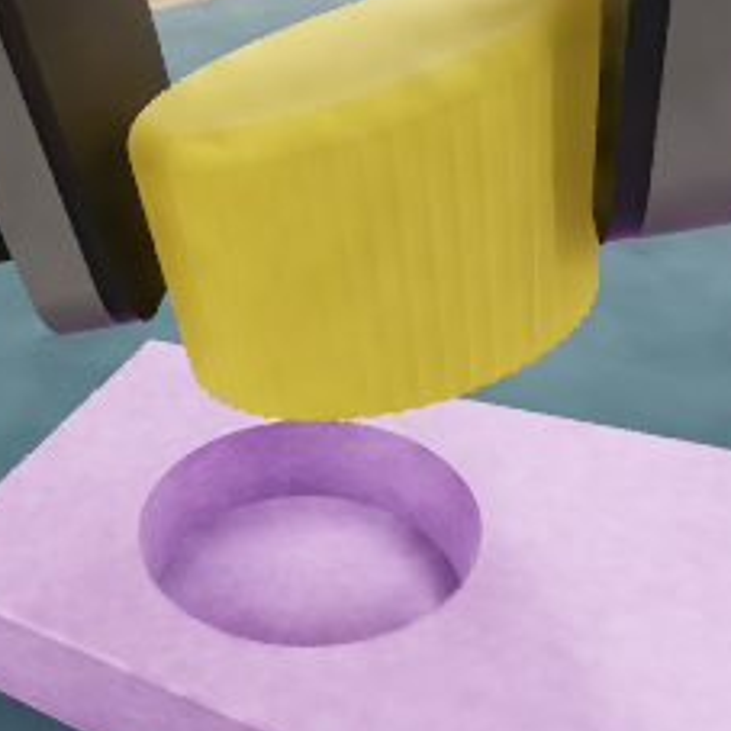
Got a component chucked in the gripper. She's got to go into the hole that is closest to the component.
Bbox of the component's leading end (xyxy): [191, 226, 596, 425]
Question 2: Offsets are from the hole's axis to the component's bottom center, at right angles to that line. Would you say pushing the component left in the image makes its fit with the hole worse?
No
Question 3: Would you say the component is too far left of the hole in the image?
No
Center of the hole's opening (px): (301, 517)
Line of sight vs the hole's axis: 48°
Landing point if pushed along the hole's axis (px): (363, 519)
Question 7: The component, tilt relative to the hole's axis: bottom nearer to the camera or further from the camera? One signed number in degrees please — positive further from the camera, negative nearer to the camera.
-3
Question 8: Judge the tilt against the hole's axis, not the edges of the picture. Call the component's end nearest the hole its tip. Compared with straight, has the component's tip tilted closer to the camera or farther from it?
Closer to the camera.
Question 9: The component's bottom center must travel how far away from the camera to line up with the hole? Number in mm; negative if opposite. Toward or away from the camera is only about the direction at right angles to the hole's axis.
0
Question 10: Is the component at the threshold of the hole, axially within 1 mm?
No
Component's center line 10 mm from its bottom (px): (357, 184)
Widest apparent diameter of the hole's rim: 345 px
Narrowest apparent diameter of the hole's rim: 227 px
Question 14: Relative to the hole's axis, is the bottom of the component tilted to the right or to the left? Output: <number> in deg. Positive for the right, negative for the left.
10
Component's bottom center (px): (376, 314)
